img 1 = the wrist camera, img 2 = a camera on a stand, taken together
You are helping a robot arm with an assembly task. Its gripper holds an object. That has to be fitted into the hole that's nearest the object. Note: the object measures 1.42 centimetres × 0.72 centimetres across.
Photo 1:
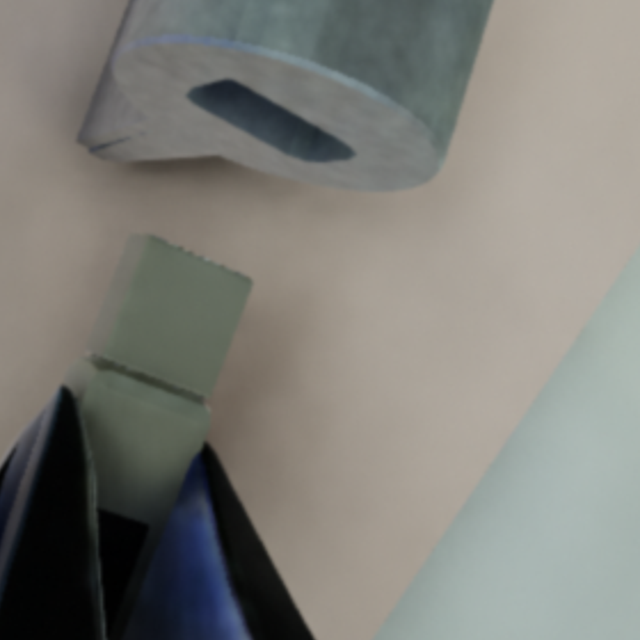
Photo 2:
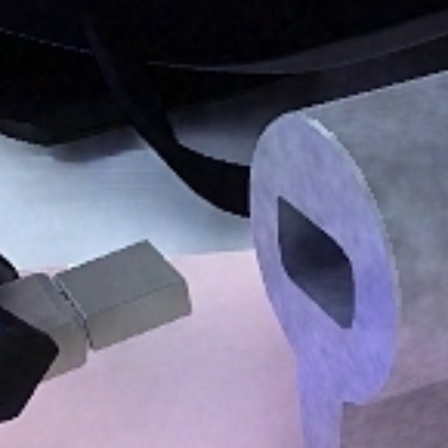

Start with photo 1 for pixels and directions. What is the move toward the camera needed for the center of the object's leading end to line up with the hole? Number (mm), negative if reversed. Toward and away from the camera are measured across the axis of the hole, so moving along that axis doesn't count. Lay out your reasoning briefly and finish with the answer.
Photo 1: leading end at (192, 255), hole at (270, 124)
Photo 2: leading end at (170, 274), hole at (313, 263)
Let g be the gap along the axis, d the offset away from photo 1's camera, and s the offset to the right in photo 1
s ≈ -3.0 mm
In photo 1 it looks 13.7 mm out along the axis: 0.95 g + 0.32 d = 13.7
In photo 2 it looks -3.4 mm across the axis (down is positive): 1.0 d + 0.06 s = -3.4
Solving: g = 15.5 mm, d = -3.2 mm
Final answer: -3.2
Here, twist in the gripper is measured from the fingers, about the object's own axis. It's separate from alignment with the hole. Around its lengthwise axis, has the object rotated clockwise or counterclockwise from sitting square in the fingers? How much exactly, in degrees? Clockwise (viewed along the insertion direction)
clockwise, 1 deg
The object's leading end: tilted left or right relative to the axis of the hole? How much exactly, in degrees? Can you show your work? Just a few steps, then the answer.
Leading end at (192, 255)
20 mm back along its center line: (115, 458)
If it were straight, that would be at (120, 462)
The difference has a component of 6.8 px left
At about 11.08 px/mm, that's 6.8 / 11.08 = 0.6 mm
Its rear end leans asin(0.6 / 20) = 2° that way, so its leading end points right
Final answer: right, 2 deg
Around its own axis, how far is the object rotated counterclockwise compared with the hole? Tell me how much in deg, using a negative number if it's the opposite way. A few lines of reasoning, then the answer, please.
Across its leading end, its midline runs from (138, 231) to (244, 278)
Matched to the hole, that would run from (139, 231) to (243, 277)
So it's rolled about 2° counterclockwise
Final answer: 2
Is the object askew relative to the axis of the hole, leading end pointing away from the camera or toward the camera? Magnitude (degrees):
toward, 5 deg
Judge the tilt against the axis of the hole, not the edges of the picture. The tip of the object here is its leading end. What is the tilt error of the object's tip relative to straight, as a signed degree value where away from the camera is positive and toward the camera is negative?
-5°
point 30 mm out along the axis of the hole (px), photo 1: (171, 415)
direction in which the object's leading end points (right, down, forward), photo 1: [0.36, -0.93, 0.10]
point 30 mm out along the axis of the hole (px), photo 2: (61, 338)
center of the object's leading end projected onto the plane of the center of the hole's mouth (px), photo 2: (295, 237)
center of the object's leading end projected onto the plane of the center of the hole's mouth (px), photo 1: (245, 104)
